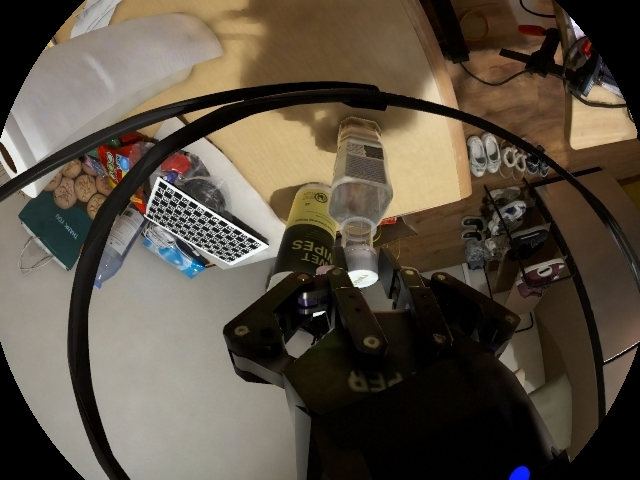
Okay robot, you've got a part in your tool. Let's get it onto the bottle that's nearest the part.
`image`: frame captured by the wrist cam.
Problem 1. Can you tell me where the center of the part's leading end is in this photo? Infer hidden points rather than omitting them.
(356, 255)
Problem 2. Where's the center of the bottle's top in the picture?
(357, 248)
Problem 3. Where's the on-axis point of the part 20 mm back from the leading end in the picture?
(359, 278)
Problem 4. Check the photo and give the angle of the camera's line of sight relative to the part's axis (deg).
56.9°
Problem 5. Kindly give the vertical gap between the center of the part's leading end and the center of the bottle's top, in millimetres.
7.7 mm
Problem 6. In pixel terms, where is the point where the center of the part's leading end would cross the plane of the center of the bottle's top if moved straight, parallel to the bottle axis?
(357, 248)
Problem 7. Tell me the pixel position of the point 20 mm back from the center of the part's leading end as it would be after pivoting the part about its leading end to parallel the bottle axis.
(355, 277)
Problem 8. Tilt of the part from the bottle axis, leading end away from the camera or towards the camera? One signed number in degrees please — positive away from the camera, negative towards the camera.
-2.2
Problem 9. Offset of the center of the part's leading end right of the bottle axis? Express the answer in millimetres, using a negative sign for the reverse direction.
0.0
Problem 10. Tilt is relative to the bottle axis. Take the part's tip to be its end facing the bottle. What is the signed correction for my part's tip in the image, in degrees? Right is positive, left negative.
7.9°
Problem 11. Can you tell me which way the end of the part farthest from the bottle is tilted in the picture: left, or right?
Right
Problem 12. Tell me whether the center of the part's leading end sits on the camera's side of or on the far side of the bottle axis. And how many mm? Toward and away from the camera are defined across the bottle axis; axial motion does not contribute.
camera's side, 0.3 mm
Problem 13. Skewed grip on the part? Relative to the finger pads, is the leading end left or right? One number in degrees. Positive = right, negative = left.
-1.2
